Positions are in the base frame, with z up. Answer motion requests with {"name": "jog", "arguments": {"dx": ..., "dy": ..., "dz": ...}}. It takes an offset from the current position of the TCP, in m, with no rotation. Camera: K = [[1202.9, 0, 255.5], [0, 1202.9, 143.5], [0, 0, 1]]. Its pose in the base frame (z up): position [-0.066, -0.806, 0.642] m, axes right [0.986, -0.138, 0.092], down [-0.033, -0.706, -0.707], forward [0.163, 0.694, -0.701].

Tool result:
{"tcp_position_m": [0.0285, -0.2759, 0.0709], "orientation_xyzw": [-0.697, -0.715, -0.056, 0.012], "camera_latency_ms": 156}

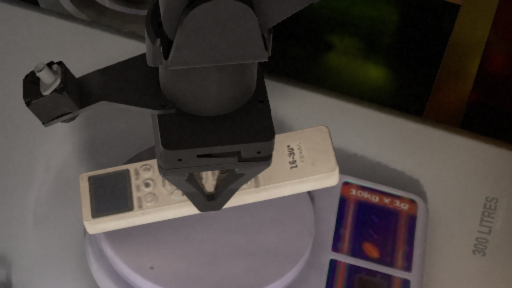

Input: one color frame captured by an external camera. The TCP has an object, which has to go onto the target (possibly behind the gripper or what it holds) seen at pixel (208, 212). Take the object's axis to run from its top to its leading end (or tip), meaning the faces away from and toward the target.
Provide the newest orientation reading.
[-0.697, -0.715, -0.056, 0.012]
